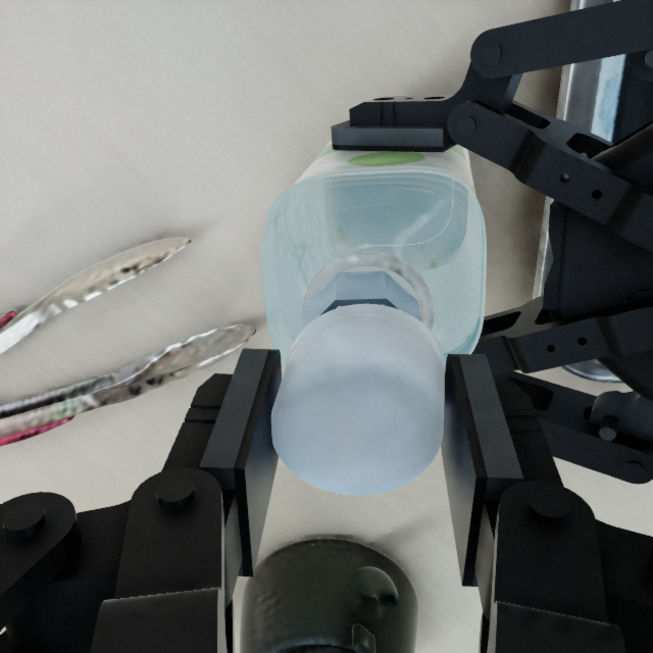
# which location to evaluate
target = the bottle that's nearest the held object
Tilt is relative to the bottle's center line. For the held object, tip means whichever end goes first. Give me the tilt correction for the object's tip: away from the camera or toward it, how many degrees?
Away from the camera, 8°
